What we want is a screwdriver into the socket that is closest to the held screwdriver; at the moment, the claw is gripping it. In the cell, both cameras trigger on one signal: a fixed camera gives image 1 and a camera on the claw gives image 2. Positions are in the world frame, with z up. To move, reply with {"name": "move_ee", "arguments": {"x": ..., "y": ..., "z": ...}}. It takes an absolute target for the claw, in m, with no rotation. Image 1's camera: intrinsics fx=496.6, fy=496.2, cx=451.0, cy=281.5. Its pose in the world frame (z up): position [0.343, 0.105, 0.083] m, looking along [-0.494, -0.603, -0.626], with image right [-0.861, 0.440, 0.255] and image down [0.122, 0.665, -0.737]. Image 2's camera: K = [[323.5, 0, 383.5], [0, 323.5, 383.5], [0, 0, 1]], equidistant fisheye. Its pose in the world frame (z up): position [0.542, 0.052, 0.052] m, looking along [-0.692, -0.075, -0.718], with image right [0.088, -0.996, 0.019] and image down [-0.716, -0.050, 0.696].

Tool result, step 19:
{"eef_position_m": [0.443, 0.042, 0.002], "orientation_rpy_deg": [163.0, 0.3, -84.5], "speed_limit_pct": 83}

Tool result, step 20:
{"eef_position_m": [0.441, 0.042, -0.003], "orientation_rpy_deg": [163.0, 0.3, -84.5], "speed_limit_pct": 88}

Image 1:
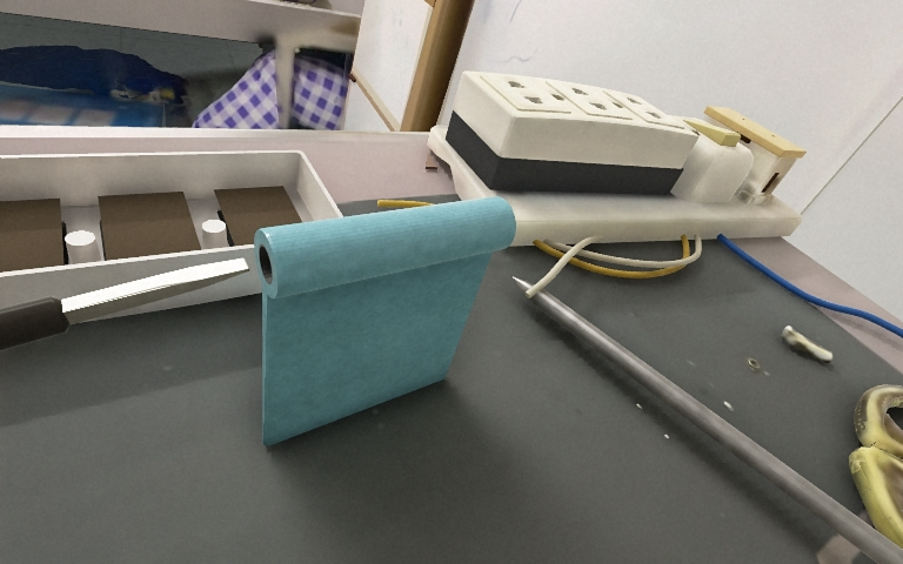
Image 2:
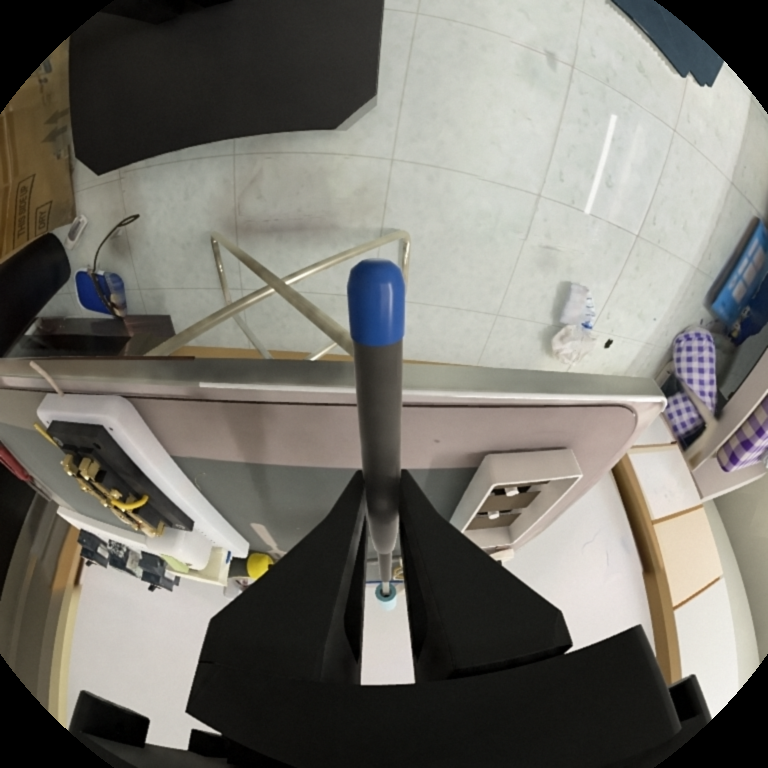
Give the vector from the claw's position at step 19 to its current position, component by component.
[-0.002, 0.000, -0.005]
